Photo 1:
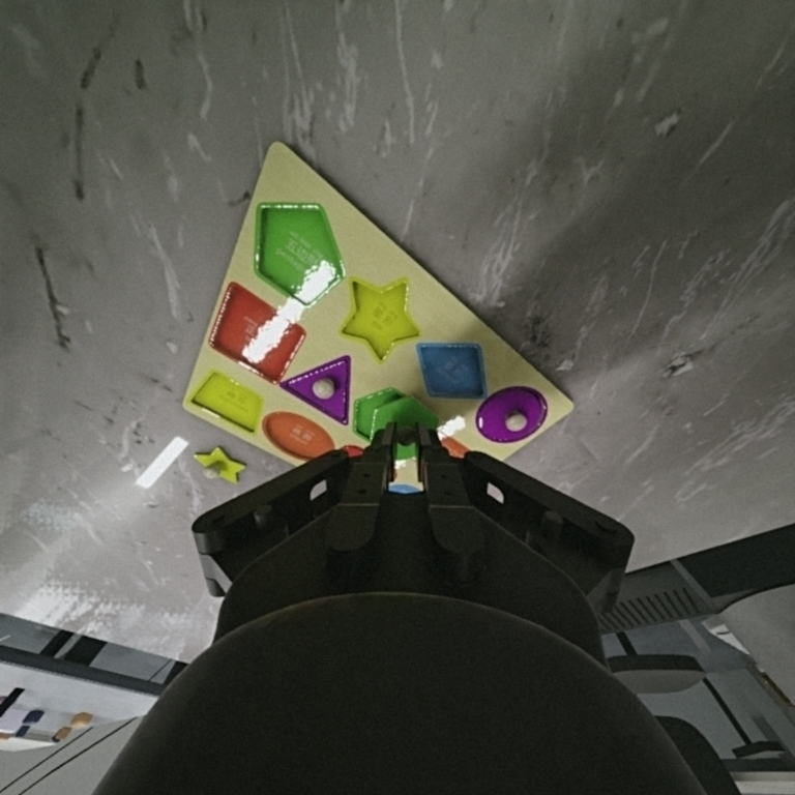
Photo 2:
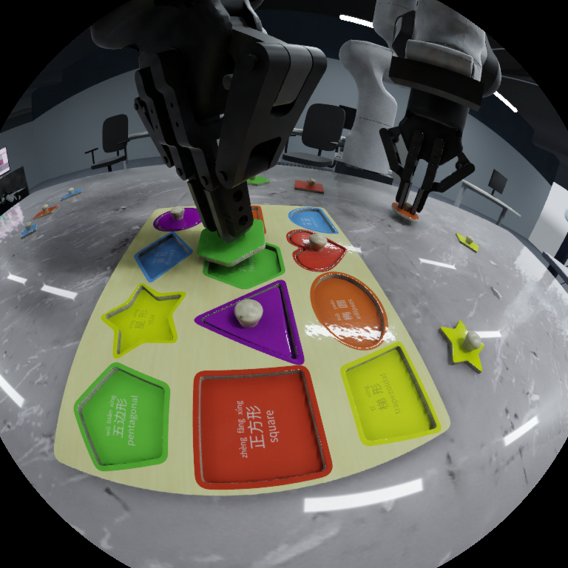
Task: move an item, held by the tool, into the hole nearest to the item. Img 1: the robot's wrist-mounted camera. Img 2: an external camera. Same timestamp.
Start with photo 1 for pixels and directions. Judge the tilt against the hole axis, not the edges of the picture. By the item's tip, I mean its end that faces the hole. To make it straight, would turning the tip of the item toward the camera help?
Yes

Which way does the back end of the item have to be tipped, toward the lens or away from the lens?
Away from the lens

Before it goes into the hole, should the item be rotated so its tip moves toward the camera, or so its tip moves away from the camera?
It should be rotated so its tip moves toward the camera.

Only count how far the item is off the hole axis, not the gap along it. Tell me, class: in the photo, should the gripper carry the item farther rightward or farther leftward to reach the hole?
It should carry it farther leftward.
